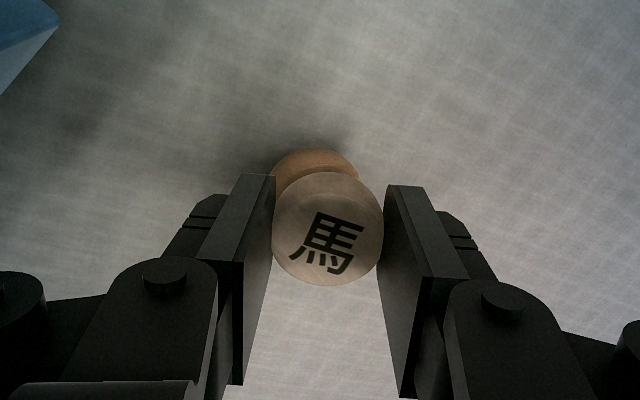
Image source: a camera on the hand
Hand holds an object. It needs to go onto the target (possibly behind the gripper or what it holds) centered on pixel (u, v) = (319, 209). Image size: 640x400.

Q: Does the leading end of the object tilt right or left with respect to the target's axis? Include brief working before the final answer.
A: Leading end at (327,217)
10 mm back along its center line: (326,243)
If it were straight, that would be at (338,243)
The difference has a component of 11.0 px left
At about 4.73 px/mm, that's 11.0 / 4.73 = 2.3 mm
Its tail end leans asin(2.3 / 10) = 13° that way, so its leading end points right
=> right

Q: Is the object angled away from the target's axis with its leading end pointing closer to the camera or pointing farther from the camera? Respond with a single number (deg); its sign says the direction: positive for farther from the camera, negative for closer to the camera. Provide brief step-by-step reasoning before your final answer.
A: Leading end at (327,217)
10 mm back along its center line: (326,243)
If it were straight, that would be at (338,243)
The difference has a component of 4.2 px closer to the camera
At about 3.59 px/mm, that's 4.2 / 3.59 = 1.2 mm
Its tail end leans asin(1.2 / 10) = 7° that way, so its leading end points farther from the camera
=> 7

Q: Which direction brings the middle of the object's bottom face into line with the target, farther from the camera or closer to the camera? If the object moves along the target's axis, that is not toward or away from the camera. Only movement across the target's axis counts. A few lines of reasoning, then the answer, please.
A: Leading end at (327,217), target at (319,209)
Gap along the axis ≈ 7.4 mm
Pushed straight on, it lands at (320,200)
Its miss has a component of 8.1 px closer to the camera
Scale that way ≈ 3.32 px/mm
Offset = 8.1 / 3.32 = 2.4 mm
=> farther
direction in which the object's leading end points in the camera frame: [0.03, -0.51, 0.86]
